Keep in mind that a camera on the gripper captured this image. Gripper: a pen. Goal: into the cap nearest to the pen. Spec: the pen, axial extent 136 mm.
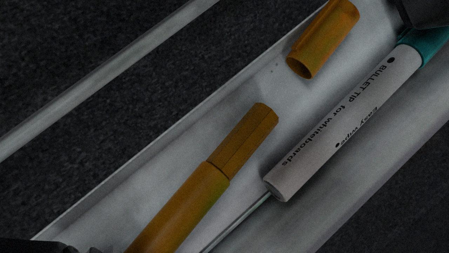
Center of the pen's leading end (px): (267, 112)
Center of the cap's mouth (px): (298, 68)
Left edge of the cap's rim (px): (286, 58)
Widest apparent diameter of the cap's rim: 31 px
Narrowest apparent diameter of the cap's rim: 11 px
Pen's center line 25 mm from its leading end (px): (232, 153)
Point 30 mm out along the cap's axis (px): (258, 116)
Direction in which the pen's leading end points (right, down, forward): [0.63, -0.72, 0.29]
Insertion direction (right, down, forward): [0.64, -0.75, 0.14]
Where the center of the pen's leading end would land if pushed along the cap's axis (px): (303, 68)
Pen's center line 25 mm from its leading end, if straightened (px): (232, 154)
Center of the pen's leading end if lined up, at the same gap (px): (262, 111)
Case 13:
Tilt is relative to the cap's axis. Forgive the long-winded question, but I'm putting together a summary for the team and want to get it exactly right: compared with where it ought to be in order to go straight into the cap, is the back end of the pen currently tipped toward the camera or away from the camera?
Toward
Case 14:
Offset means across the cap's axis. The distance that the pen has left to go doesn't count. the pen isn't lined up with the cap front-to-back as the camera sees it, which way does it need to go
back, away from the camera
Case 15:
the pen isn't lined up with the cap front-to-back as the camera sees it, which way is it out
forward, toward the camera
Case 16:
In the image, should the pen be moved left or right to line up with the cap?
Left
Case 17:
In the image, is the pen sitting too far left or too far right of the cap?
Right
